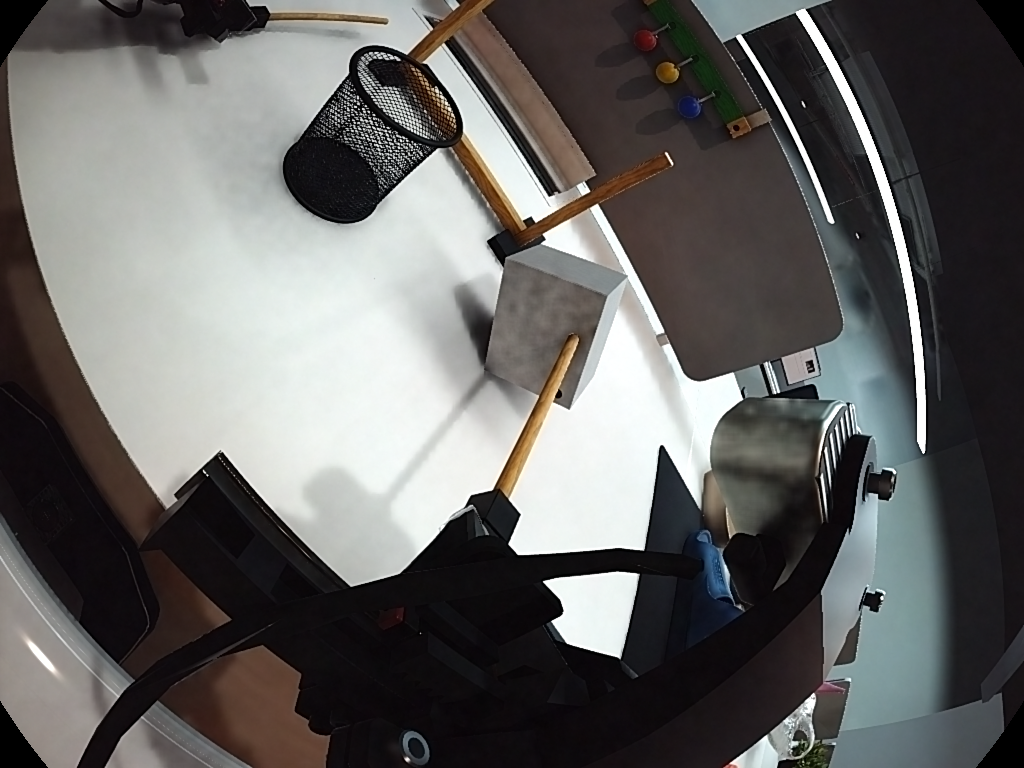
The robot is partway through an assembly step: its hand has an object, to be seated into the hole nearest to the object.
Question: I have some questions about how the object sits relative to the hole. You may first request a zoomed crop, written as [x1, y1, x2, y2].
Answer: [530, 290, 630, 390]
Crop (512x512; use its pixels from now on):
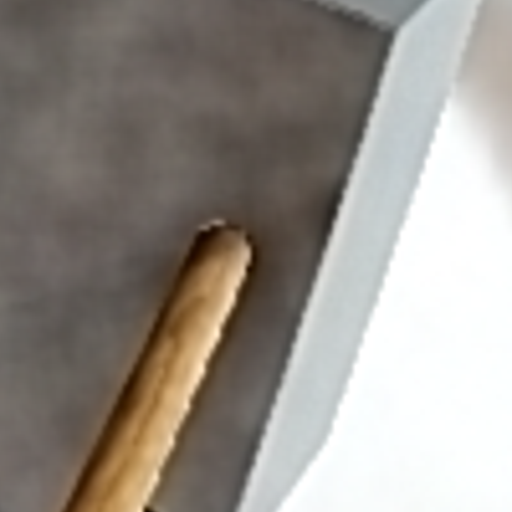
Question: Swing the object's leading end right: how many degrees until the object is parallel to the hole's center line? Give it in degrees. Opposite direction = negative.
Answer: +9
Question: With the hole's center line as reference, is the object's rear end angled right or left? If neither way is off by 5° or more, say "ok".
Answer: Right
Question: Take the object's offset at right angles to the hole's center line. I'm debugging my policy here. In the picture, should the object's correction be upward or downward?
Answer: Downward
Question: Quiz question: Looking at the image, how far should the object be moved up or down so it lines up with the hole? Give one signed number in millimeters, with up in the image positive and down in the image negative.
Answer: -1.6 mm
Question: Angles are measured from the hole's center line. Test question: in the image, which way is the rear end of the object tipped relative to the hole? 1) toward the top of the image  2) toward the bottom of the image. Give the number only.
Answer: 2
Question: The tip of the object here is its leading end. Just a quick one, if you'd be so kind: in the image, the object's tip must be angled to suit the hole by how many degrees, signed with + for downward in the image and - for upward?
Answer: +4°
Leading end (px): [223, 247]
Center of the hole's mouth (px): [223, 252]
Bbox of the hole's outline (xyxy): [194, 223, 253, 282]
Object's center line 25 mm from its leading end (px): [185, 332]
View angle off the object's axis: 28°
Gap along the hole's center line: 1.7 mm
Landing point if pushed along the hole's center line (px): [227, 242]
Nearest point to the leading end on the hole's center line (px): [219, 257]
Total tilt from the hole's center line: 10°
